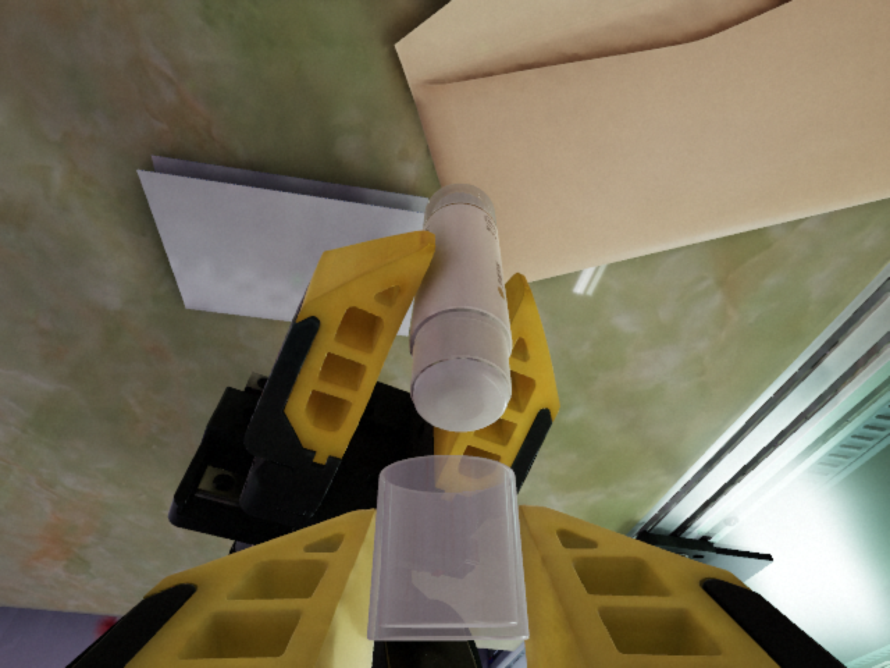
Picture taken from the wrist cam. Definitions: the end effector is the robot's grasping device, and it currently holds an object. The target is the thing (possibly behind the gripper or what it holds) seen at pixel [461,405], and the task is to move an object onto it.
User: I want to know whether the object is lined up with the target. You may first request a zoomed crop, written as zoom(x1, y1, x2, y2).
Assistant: zoom(160, 218, 610, 668)
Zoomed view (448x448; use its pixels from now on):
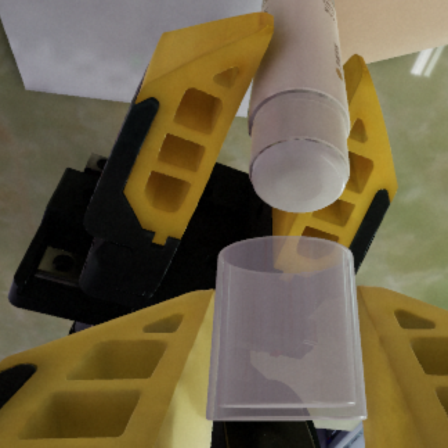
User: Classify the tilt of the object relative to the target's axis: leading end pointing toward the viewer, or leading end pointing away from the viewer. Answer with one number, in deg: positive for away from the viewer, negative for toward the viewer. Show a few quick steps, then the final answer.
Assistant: If it were straight, the object would be seen about 56° from end-on
It's seen about 74° from end-on
Its tail end leans 74 - 56 = 18° away from the viewer, so its leading end points toward the viewer
Answer: -18
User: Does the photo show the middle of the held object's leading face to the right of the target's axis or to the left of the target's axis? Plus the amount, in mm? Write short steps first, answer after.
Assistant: Leading end at [285, 256], target at [300, 186]
Gap along the axis ≈ 16.9 mm
Pushed straight on, it lands at [285, 188]
Its miss has a component of 14.7 px to the left
Scale that way ≈ 4.62 px/mm
Offset = 14.7 / 4.62 = 3.2 mm
Answer: Left, 3.2 mm
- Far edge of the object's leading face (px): [286, 273]
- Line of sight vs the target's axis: 48°
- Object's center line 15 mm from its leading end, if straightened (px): [285, 335]
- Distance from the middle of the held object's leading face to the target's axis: 3.2 mm
